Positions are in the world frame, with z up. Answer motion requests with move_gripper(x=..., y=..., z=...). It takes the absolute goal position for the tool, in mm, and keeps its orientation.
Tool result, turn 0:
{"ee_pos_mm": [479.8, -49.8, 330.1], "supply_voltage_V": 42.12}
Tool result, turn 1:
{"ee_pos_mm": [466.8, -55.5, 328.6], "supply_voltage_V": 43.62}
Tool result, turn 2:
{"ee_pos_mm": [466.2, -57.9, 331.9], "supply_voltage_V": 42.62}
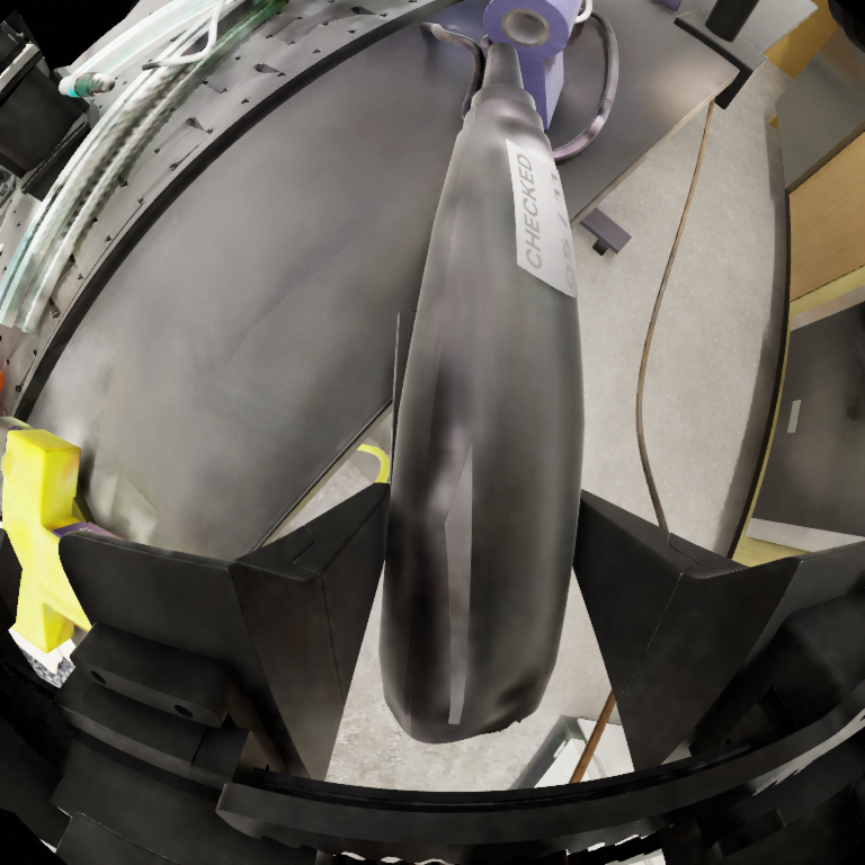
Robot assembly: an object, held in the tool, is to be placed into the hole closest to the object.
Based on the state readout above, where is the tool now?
[466.2, -57.9, 331.9]
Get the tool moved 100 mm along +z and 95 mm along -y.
move_gripper(x=466.2, y=-152.9, z=431.9)
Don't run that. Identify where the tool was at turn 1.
[466.8, -55.5, 328.6]
